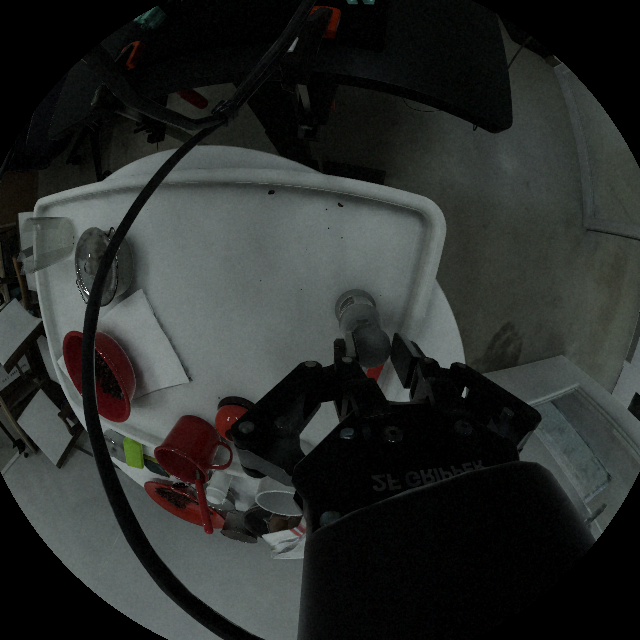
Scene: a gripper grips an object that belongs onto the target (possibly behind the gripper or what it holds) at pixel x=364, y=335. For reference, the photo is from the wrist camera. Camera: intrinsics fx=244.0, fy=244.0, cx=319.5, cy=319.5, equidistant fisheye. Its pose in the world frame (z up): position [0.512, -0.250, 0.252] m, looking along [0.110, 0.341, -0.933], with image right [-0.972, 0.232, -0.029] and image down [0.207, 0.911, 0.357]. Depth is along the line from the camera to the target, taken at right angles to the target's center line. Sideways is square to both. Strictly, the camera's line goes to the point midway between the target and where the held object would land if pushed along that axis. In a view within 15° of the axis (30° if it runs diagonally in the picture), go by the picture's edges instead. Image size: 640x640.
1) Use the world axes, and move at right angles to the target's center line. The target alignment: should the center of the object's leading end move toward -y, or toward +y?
+y
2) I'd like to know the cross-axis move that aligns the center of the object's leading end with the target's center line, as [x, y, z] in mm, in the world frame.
[1.5, 1.9, 0.0]
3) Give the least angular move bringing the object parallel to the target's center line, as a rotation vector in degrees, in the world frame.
[1, 0, 0]
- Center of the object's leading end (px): (370, 346)
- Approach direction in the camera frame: [0.03, -0.36, 0.93]
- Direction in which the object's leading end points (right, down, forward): [0.02, -0.37, 0.93]
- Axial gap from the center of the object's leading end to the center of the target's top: 23.5 mm
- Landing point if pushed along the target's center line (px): (365, 333)
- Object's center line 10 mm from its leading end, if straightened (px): (372, 352)
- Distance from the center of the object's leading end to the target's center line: 2.4 mm
